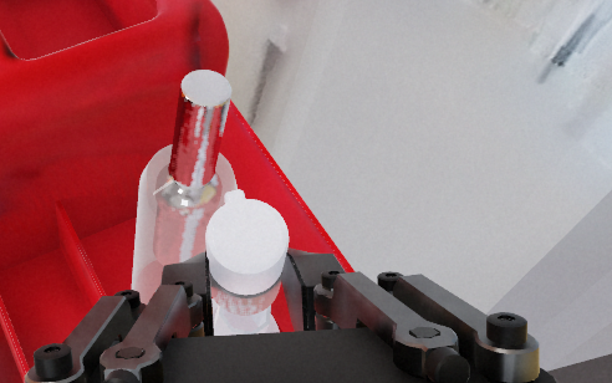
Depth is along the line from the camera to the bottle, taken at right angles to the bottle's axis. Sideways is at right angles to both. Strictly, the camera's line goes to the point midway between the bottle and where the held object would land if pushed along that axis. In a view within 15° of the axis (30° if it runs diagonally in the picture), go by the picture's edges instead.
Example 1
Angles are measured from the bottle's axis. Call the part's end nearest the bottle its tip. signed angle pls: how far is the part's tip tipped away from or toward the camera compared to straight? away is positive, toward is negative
+13°
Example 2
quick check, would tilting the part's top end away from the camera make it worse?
no
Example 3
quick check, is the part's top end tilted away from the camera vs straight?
no
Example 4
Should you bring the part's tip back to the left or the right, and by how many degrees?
The left, 4°
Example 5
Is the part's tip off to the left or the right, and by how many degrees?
The right, 4°
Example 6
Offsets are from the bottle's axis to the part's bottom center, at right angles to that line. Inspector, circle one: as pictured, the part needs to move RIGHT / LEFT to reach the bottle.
Right
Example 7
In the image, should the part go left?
No
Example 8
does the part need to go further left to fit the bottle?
no
